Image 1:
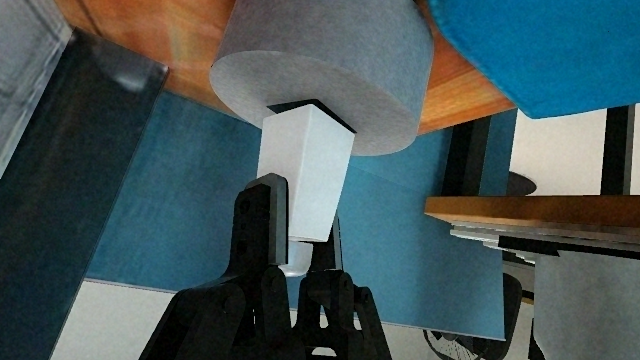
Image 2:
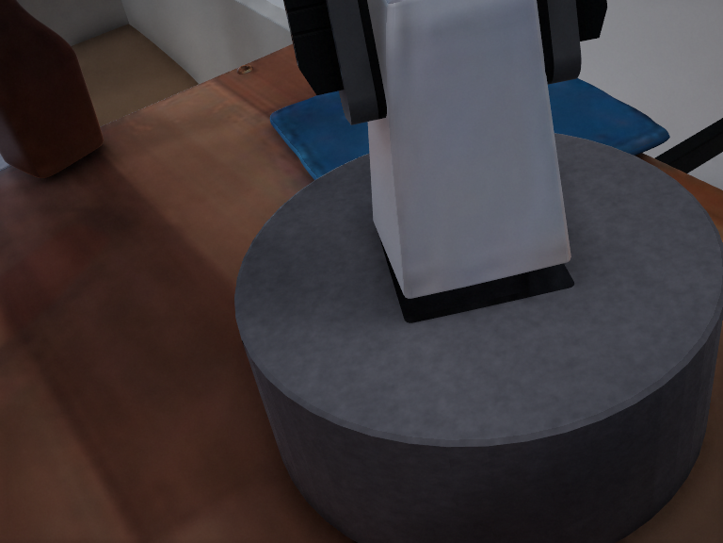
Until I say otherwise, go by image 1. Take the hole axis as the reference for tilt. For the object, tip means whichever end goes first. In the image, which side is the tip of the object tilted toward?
Left
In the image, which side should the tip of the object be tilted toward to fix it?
Right
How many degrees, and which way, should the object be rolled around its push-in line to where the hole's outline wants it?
2° clockwise.
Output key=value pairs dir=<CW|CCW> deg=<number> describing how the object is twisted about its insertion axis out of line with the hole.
dir=CCW deg=2
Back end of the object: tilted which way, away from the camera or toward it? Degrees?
Toward the camera, 4°
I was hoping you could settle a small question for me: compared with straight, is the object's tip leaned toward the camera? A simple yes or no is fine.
No
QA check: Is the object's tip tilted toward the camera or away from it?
The tip is tilted 4° away from the camera.
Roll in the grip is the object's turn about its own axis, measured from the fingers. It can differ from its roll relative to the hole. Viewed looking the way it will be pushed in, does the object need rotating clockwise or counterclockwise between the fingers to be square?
clockwise
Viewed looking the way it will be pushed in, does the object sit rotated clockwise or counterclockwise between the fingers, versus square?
counterclockwise
